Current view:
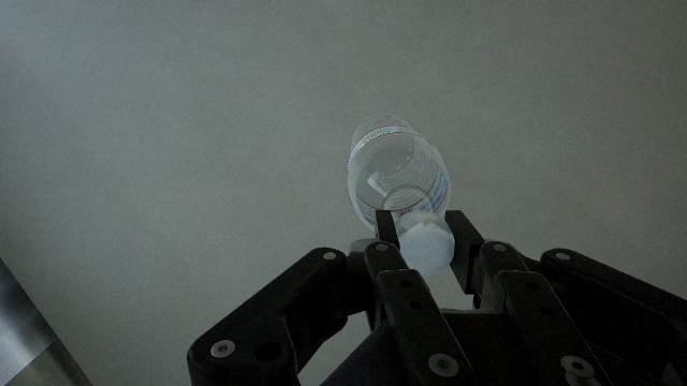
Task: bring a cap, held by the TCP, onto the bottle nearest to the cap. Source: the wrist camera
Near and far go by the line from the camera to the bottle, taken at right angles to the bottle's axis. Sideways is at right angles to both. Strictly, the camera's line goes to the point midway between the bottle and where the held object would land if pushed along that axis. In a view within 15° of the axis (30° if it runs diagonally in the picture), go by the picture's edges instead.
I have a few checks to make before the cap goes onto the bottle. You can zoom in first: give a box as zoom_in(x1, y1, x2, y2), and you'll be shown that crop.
zoom_in(370, 170, 480, 280)
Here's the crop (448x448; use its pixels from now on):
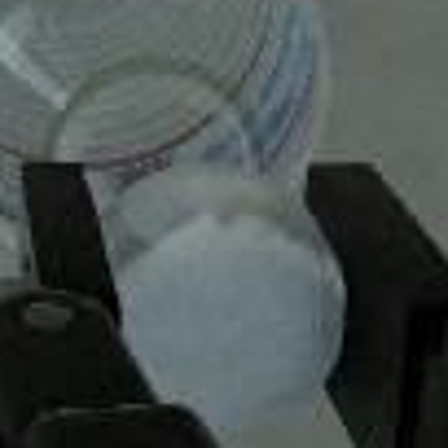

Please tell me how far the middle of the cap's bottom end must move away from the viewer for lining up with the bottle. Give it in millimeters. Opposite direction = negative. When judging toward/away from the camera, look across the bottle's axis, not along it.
-7

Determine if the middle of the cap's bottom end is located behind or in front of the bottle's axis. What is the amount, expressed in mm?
7 mm behind

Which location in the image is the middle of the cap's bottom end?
(199, 278)

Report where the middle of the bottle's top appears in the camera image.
(164, 196)

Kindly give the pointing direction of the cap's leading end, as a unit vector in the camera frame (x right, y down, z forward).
[0.02, -0.33, 0.94]

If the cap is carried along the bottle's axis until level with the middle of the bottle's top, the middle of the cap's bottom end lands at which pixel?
(185, 244)

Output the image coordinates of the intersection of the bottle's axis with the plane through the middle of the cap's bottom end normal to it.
(176, 228)

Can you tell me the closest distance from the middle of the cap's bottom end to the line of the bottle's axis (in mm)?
7

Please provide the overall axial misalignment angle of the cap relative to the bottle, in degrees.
1.3
